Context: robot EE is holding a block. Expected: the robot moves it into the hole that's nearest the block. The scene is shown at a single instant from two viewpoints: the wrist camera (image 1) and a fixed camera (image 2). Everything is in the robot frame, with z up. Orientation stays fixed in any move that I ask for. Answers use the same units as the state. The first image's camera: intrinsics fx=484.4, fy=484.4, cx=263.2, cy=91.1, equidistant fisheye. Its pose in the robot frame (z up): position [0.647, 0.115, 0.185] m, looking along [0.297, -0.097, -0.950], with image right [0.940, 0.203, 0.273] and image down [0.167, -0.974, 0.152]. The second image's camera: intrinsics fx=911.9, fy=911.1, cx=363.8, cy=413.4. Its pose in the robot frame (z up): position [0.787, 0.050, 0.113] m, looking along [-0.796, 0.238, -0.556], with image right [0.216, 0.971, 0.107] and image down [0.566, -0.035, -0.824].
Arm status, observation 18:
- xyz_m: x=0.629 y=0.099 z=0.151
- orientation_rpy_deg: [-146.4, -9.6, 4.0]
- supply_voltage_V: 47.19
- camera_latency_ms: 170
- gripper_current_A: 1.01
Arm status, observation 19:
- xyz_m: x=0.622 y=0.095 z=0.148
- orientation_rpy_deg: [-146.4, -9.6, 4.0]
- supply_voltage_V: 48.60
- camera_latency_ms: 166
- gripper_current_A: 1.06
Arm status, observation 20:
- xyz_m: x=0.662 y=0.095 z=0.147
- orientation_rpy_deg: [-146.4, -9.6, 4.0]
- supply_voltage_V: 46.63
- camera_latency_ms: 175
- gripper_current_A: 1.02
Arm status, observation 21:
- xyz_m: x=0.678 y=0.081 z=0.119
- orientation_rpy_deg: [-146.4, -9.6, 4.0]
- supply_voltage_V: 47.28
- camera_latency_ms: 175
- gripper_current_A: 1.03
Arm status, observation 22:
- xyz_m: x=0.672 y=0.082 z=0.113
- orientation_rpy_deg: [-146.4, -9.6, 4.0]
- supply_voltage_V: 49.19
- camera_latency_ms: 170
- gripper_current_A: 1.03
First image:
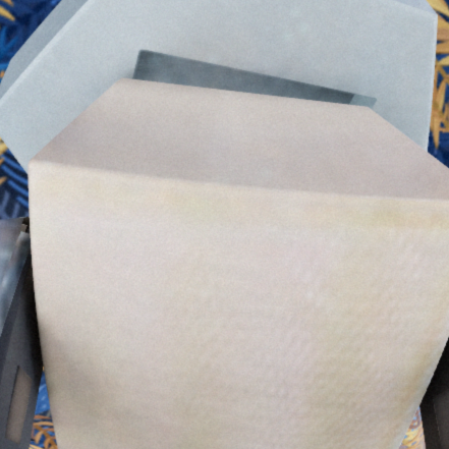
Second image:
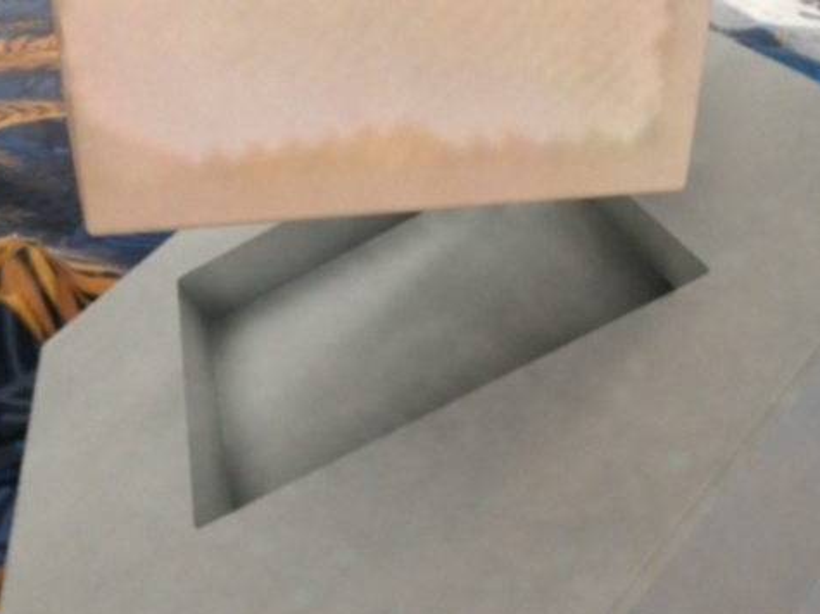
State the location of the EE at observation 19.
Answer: x=0.622 y=0.095 z=0.148
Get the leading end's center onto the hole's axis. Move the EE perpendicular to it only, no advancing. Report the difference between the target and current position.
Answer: x=0.001 y=-0.001 z=0.000
